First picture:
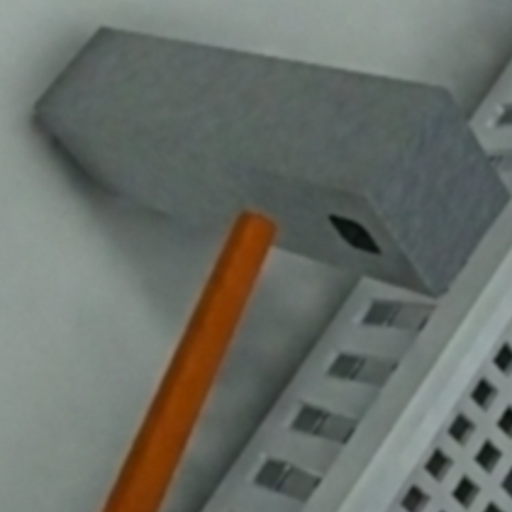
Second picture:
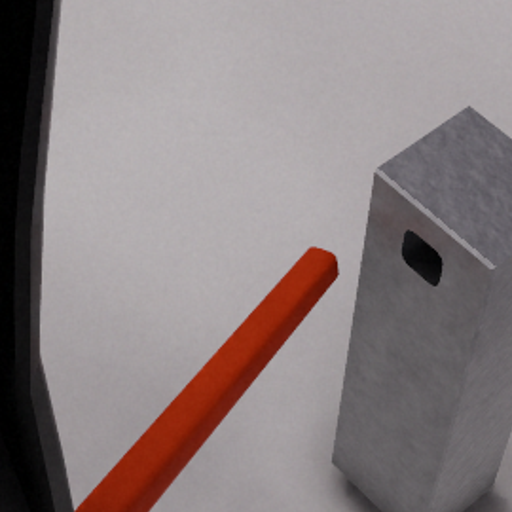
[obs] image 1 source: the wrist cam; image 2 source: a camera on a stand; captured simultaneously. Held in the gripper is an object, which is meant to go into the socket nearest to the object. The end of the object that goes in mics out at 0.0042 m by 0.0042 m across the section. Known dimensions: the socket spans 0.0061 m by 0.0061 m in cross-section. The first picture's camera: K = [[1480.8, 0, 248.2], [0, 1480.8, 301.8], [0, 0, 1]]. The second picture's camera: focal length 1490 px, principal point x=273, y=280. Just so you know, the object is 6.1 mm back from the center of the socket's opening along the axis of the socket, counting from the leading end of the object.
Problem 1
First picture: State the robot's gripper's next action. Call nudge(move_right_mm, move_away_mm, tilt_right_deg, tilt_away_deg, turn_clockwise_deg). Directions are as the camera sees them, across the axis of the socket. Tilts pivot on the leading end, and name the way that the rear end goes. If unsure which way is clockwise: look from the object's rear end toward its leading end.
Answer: nudge(9.5, 2.7, -14, -8, 13)

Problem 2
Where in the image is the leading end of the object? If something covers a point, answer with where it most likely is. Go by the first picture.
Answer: x=259, y=217

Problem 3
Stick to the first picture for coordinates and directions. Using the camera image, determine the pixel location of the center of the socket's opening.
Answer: x=354, y=234

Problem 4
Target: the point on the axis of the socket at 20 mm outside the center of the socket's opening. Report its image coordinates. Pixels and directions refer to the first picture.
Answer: x=249, y=374

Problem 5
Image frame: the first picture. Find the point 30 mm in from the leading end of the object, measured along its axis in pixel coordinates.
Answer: x=146, y=473

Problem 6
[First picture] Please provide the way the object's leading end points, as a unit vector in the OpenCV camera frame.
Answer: [0.40, -0.91, 0.13]

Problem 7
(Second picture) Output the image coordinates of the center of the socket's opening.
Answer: x=421, y=258

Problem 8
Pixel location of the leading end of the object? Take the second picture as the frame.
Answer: x=325, y=259

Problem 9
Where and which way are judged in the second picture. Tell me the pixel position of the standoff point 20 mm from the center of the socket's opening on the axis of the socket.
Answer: x=290, y=353

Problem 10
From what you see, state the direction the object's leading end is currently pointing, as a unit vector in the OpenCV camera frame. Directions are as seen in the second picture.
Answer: [0.54, -0.62, 0.57]

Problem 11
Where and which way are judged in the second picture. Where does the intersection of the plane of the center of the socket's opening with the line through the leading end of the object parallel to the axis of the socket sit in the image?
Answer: x=363, y=233

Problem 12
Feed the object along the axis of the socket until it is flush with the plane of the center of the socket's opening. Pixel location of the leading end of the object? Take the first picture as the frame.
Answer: x=291, y=175

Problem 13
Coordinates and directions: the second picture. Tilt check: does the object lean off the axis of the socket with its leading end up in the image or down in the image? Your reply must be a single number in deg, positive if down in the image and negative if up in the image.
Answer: -12

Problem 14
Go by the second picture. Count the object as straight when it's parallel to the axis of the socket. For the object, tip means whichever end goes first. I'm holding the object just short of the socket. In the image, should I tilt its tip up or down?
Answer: Down
